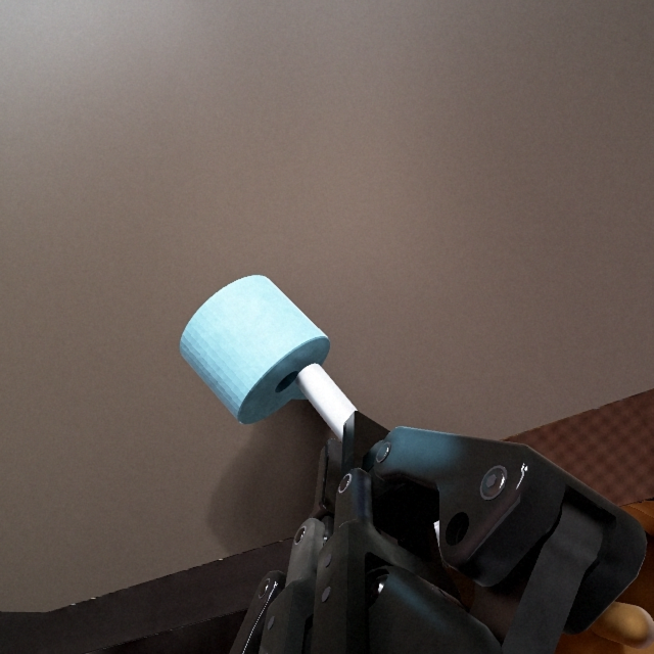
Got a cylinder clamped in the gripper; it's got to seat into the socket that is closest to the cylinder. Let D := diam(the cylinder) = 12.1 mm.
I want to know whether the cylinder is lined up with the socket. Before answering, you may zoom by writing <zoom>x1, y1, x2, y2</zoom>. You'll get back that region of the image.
<zoom>240, 300, 400, 460</zoom>
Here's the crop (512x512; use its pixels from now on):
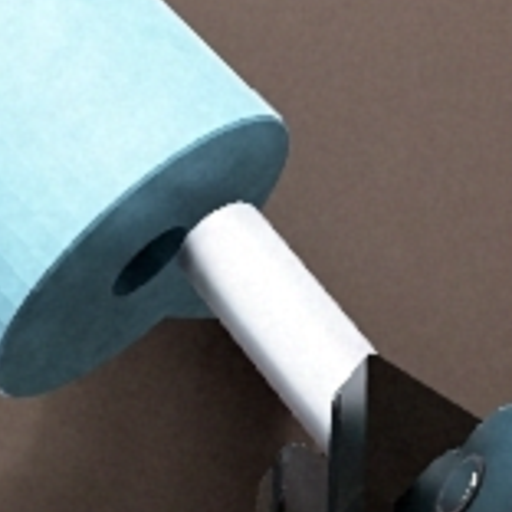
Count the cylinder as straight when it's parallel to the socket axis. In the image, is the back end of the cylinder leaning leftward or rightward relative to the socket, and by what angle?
Leftward, 4°
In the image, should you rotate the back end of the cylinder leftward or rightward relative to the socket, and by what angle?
Rightward, 4°
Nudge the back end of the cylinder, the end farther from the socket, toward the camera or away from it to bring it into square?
Away from it
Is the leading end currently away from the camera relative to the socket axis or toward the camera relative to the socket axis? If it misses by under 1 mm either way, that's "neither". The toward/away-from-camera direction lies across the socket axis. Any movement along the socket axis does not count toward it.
toward
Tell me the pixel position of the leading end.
[216, 236]
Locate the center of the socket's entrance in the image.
[149, 261]
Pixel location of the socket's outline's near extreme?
[138, 251]
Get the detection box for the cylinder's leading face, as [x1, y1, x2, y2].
[175, 201, 255, 271]
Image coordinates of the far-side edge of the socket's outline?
[160, 271]
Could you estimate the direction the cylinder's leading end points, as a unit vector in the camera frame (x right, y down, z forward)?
[-0.58, -0.65, 0.50]
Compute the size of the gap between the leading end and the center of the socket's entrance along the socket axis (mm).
6.4 mm
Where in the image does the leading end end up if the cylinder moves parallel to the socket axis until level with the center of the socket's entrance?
[182, 201]
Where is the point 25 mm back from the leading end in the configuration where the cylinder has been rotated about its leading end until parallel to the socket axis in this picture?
[352, 378]
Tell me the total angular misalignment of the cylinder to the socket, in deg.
12 deg
